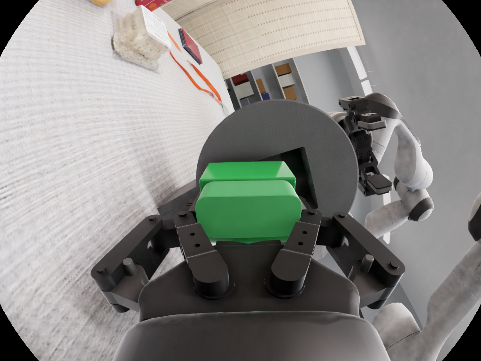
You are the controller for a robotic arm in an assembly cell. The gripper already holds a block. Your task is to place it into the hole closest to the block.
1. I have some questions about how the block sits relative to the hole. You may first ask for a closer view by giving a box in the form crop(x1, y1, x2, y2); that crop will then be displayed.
crop(140, 30, 400, 290)
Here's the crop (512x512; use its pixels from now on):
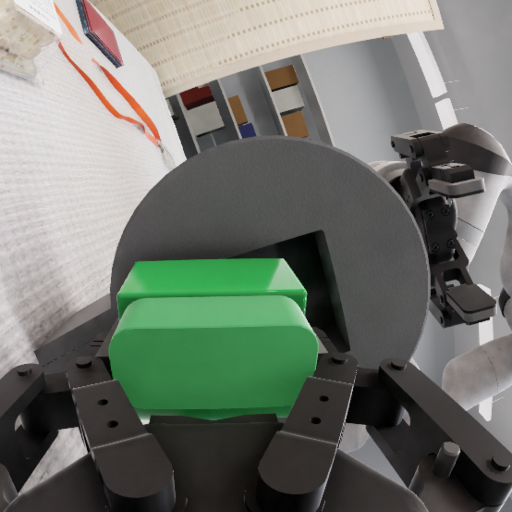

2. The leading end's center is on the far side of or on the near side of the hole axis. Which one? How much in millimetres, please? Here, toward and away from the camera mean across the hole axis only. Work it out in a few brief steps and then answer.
Leading end at [211, 328], hole at [275, 312]
Gap along the axis ≈ 15.2 mm
Pushed straight in, it lands at [214, 314]
Its miss has a component of 2.4 px to the far side
Scale that way ≈ 1.93 px/mm
Offset = 2.4 / 1.93 = 1.2 mm
Answer: Far side, 1.2 mm

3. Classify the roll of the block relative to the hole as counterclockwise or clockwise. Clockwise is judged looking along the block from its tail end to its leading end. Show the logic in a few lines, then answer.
Across its leading end, its midline runs from [140, 329] to [281, 326]
Matched to the hole, that would run from [146, 348] to [279, 305]
So it's rolled about 19° clockwise
Answer: Clockwise

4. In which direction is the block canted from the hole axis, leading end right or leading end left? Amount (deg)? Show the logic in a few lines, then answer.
Leading end at [211, 328]
50 mm back along its center line: [214, 397]
If it were straight, that would be at [197, 393]
The difference has a component of 16.2 px right
At about 3.07 px/mm, that's 16.2 / 3.07 = 5.3 mm
Its tail end leans asin(5.3 / 50) = 6° that way, so its leading end points left
Answer: Left, 6 degrees

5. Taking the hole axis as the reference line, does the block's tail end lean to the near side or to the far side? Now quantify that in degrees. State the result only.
Far side, 2 degrees

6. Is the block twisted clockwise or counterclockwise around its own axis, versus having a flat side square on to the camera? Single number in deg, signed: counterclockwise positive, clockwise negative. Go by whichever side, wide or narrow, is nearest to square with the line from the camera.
-2

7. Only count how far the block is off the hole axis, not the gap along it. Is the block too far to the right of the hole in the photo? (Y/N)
N

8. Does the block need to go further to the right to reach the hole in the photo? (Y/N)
Y
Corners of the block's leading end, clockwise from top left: [134, 261], [285, 258], [276, 384], [147, 386]
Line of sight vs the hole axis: 23 degrees
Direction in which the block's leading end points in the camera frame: [0.01, -0.37, 0.93]
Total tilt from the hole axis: 6 degrees
